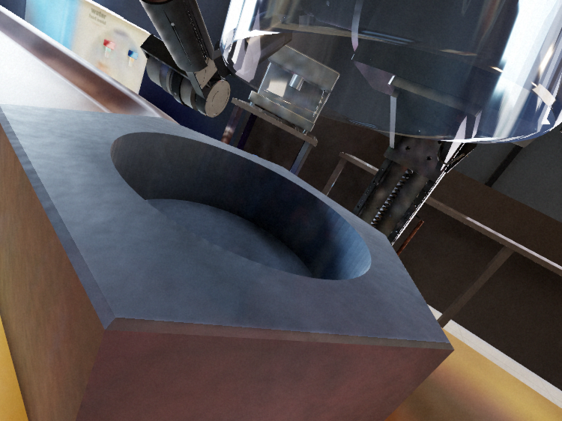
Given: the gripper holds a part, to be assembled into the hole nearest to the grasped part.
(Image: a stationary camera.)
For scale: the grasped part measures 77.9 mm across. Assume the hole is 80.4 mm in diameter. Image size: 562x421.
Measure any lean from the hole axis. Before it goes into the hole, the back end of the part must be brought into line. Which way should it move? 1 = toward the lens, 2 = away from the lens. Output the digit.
1
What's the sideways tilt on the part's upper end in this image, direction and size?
Left, 11.7°
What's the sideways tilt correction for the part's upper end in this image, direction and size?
Right, 11.7°
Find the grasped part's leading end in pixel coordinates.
(363, 105)
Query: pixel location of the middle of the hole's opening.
(256, 191)
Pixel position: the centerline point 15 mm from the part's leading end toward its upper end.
(383, 44)
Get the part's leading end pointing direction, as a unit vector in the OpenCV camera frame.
[-0.26, 0.94, 0.23]
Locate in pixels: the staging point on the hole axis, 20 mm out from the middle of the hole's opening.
(284, 131)
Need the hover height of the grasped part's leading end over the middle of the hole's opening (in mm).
36
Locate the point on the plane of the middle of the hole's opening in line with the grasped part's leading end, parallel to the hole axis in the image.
(301, 216)
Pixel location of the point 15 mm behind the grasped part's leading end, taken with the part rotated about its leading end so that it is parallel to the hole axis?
(397, 46)
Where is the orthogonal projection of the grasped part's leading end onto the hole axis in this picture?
(310, 77)
